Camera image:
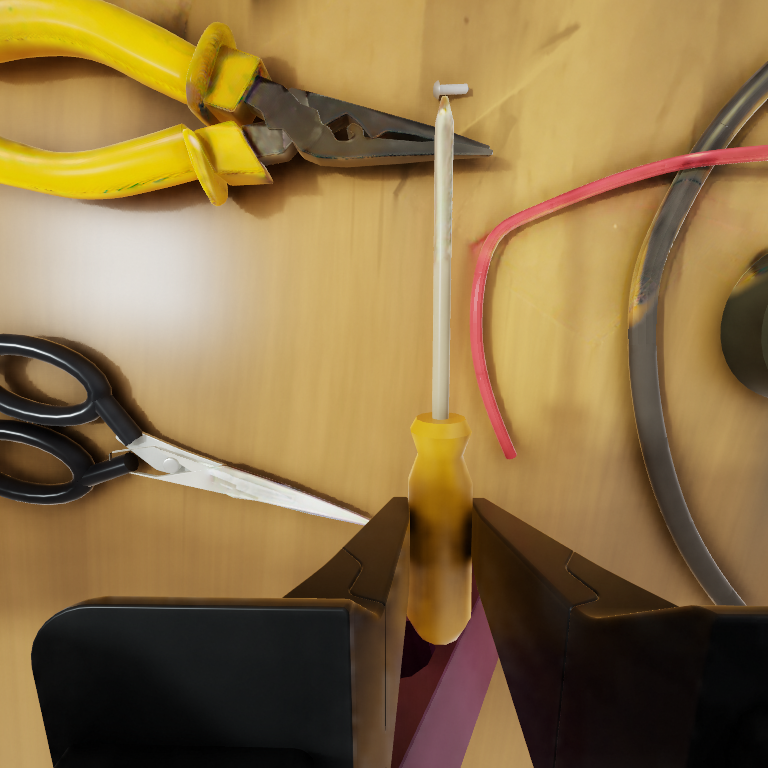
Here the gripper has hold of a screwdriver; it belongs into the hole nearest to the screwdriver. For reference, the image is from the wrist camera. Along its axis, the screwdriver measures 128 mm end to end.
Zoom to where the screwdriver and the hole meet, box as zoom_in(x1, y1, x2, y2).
zoom_in(290, 388, 670, 768)
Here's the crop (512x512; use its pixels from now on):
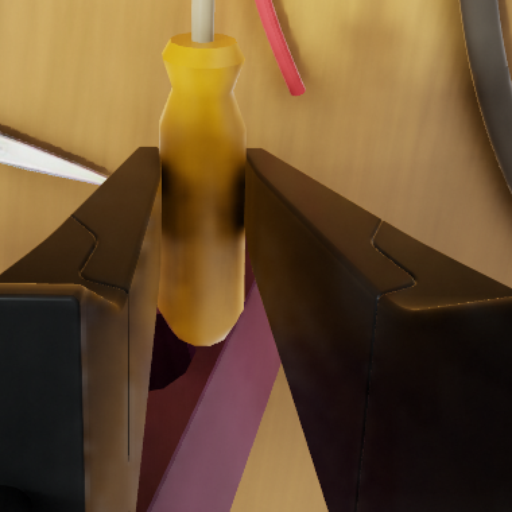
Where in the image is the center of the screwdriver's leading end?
[199, 326]
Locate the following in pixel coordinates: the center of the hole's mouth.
[149, 350]
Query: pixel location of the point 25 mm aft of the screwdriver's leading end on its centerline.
[200, 209]
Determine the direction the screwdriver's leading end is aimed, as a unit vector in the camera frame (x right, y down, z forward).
[0.01, 0.99, 0.17]
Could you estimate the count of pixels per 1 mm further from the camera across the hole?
3.9
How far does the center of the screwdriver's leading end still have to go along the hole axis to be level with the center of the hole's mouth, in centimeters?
0.48 cm
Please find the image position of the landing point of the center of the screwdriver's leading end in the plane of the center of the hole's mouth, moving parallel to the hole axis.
[204, 347]
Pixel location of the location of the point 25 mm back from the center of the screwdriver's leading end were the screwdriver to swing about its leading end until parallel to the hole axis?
[170, 213]
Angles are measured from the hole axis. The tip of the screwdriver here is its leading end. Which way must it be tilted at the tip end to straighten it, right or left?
right
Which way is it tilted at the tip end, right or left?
left
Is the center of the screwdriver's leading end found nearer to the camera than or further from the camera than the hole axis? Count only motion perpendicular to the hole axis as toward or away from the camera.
nearer
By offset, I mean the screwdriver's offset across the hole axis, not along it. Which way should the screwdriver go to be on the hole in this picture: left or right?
left
